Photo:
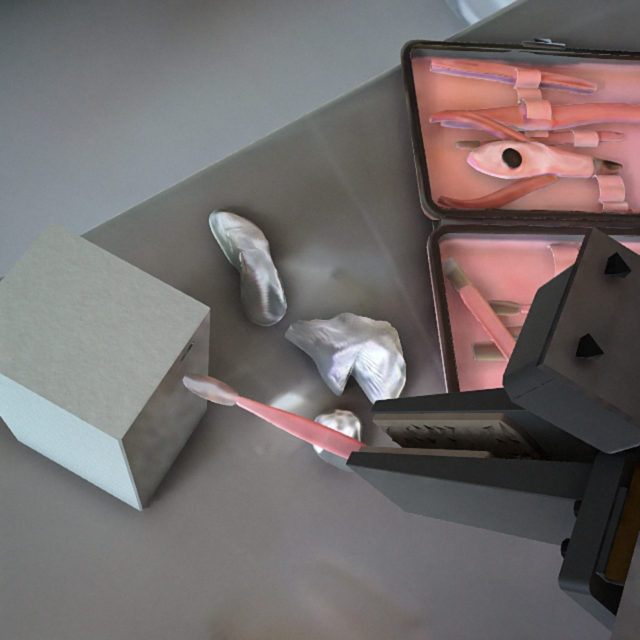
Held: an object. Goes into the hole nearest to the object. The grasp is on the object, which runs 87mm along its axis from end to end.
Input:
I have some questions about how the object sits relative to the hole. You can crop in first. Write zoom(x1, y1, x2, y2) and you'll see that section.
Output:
zoom(130, 320, 270, 460)
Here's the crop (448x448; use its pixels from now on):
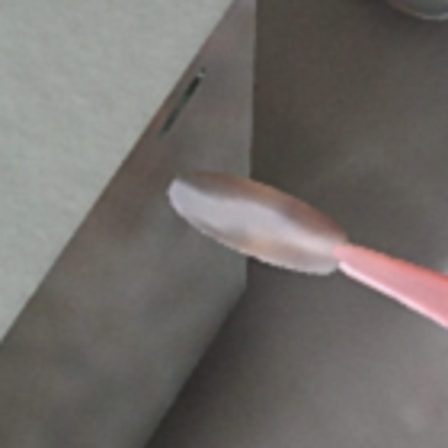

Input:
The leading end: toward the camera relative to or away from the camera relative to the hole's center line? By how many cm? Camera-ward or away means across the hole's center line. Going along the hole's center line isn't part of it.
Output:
0.54 cm away

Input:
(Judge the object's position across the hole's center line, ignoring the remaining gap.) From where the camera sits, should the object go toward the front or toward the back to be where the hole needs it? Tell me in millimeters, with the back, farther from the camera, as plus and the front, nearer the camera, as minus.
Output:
-5.4 mm

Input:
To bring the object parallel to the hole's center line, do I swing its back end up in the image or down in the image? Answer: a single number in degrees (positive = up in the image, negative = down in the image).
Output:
-6

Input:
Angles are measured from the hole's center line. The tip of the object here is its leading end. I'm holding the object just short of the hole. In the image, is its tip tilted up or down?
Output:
Down

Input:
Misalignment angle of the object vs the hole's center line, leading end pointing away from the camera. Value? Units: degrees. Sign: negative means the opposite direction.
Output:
-3

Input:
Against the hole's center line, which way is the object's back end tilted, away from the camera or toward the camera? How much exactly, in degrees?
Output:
3 degrees away
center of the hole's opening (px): x=181, y=104
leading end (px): x=172, y=184
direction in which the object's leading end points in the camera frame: [-0.92, -0.38, 0.01]
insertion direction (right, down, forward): [-0.88, -0.47, 0.09]
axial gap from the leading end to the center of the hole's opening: 0.18 cm
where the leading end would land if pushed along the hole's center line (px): x=155, y=175
